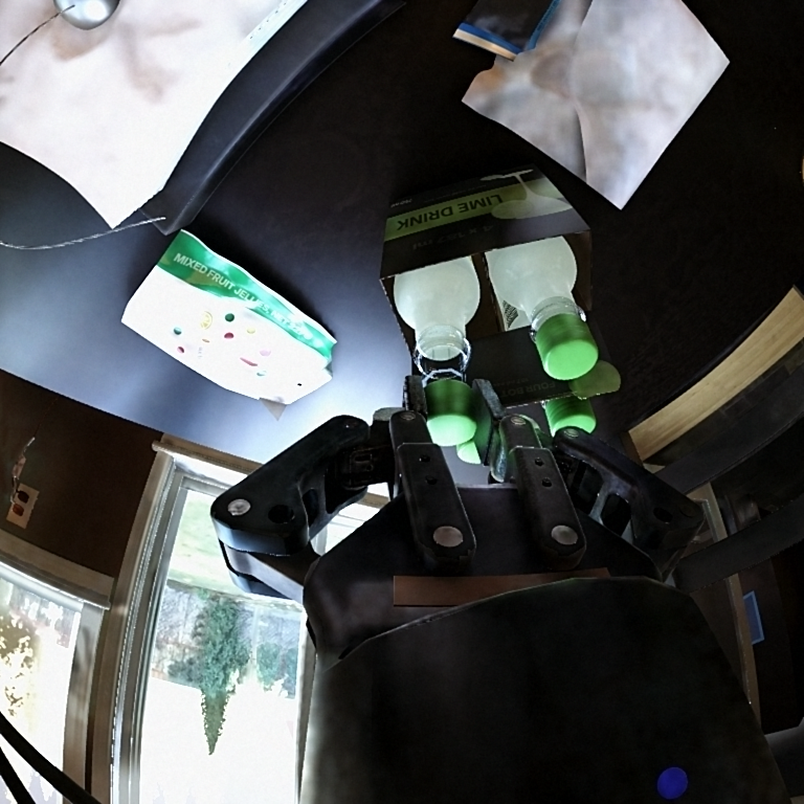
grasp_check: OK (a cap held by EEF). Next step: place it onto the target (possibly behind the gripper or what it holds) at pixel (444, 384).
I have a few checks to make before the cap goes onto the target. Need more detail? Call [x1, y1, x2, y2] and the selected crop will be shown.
[390, 320, 500, 430]
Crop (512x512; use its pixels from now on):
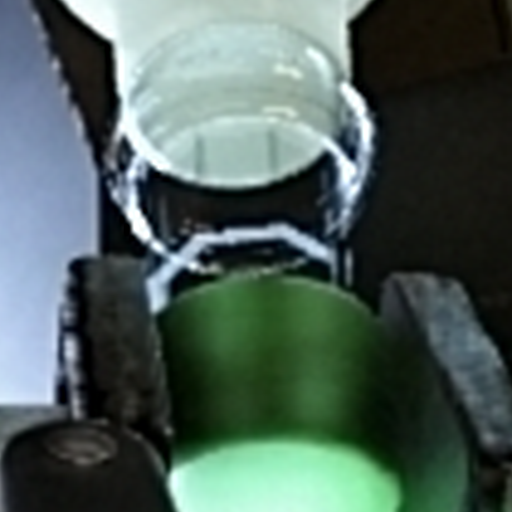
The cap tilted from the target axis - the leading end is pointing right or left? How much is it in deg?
0 deg
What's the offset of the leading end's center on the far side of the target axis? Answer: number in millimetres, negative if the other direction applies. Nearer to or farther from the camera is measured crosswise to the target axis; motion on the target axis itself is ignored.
2.5
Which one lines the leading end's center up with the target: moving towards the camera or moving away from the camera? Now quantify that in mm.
towards, 2.5 mm
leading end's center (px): (258, 359)
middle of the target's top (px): (252, 299)
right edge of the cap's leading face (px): (393, 349)
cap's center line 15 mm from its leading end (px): (267, 491)
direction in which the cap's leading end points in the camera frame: [0.01, -0.79, 0.62]
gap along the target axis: 5.4 mm
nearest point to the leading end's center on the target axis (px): (255, 342)
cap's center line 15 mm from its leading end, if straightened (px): (268, 488)
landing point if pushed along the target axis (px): (255, 316)
